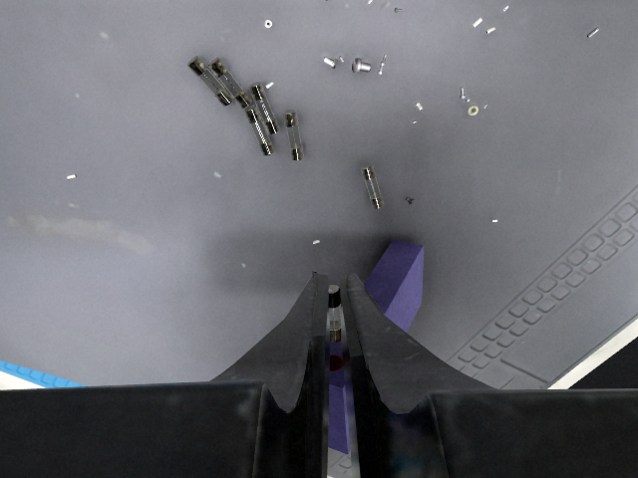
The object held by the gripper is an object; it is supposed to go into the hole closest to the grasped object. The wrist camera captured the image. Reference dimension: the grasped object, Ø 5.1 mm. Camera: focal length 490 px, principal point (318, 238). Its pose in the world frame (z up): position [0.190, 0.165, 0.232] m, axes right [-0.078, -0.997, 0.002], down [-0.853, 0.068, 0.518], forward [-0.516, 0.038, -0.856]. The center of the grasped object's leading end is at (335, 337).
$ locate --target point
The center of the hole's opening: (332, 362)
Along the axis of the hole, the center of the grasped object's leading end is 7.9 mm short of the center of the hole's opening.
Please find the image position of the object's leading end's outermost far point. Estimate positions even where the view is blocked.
(334, 332)

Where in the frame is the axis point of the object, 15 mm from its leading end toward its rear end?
(332, 300)

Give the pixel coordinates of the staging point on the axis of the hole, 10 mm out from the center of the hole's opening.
(330, 339)

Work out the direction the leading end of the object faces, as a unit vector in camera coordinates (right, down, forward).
[0.08, 0.85, 0.51]

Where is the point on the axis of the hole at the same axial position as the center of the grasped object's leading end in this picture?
(330, 344)

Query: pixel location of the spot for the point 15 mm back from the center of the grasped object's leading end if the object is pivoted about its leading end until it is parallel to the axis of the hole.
(332, 300)

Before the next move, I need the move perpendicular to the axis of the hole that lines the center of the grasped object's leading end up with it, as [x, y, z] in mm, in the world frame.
[0.0, 1.5, 3.1]

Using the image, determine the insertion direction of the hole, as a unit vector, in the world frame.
[-1.00, 0.00, 0.00]

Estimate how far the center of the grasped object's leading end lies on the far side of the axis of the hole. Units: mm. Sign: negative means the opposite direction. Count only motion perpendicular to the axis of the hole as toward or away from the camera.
3.1

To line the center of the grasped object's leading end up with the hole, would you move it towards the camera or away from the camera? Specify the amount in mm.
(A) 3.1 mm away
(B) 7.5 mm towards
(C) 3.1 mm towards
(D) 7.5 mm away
C

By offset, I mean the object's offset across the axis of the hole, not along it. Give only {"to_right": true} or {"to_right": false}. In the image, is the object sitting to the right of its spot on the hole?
{"to_right": true}

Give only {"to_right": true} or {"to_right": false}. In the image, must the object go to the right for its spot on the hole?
{"to_right": false}

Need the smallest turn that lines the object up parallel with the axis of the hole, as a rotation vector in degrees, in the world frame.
[0, 0, 0]

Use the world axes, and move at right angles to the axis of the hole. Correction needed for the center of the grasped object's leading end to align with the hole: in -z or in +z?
+z
